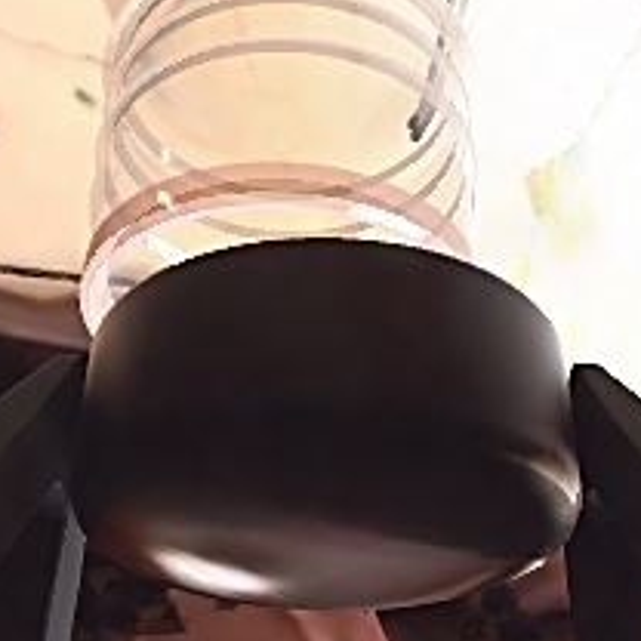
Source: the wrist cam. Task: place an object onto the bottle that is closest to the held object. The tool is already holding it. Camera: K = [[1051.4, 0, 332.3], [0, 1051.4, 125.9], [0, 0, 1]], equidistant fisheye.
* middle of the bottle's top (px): (279, 324)
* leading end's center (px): (327, 376)
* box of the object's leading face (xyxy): [93, 234, 563, 473]
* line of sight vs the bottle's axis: 57°
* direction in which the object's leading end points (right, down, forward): [0.01, -0.73, 0.69]
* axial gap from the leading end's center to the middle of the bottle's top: 5.3 mm
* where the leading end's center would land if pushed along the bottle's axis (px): (327, 337)

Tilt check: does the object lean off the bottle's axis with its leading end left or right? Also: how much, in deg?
right, 1°

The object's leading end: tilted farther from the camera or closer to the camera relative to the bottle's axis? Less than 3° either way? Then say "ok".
ok

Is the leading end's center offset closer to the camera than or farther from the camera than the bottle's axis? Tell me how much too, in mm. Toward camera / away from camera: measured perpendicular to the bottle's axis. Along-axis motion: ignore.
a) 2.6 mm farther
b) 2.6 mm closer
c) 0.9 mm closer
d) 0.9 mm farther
a

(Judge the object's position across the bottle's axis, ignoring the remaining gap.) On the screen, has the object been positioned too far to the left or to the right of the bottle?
It has been positioned too far to the right.
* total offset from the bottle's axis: 6.2 mm
